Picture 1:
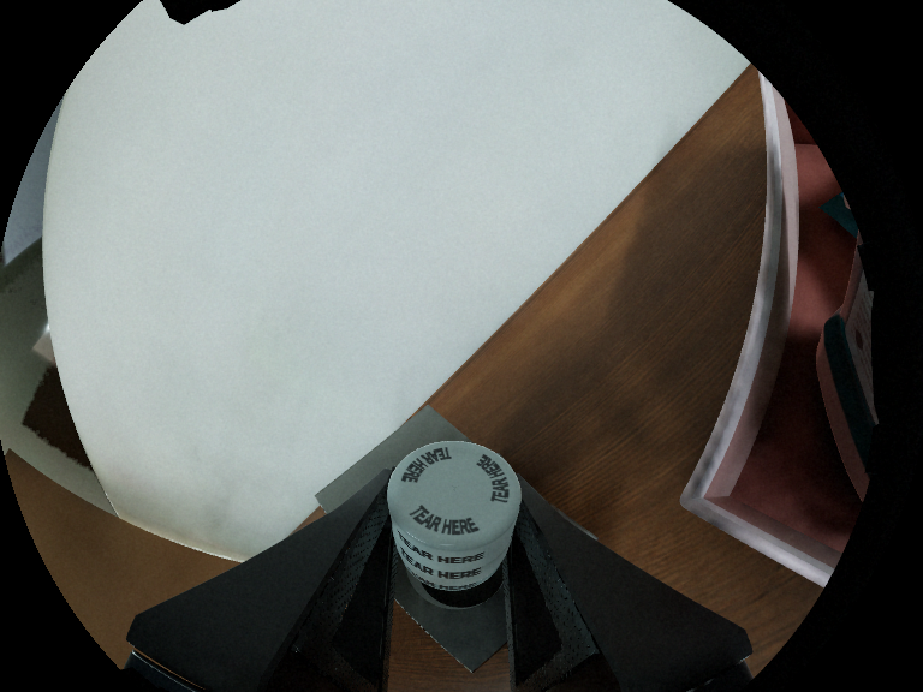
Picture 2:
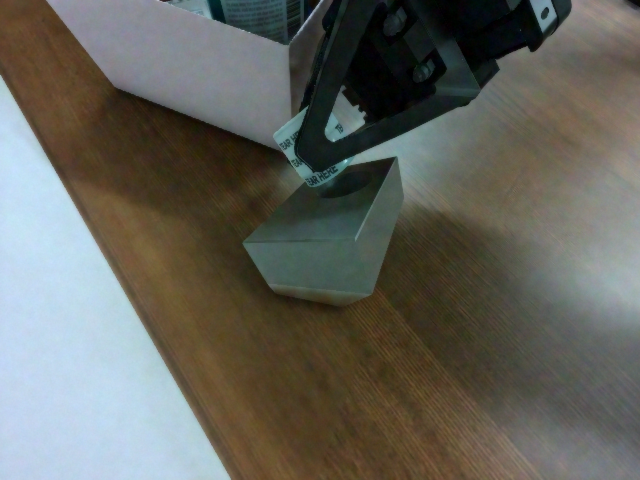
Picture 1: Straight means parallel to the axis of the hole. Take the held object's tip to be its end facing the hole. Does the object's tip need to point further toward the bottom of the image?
No

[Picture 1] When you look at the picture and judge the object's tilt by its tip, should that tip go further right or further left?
The tip should go further right.

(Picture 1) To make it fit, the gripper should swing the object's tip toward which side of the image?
Right

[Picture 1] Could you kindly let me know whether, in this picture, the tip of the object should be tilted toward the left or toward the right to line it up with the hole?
The tip should be tilted toward the right.

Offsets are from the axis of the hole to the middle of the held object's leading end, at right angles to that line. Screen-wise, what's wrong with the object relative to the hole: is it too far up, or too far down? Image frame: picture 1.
It's too far up on the screen.

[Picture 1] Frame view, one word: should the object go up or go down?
down
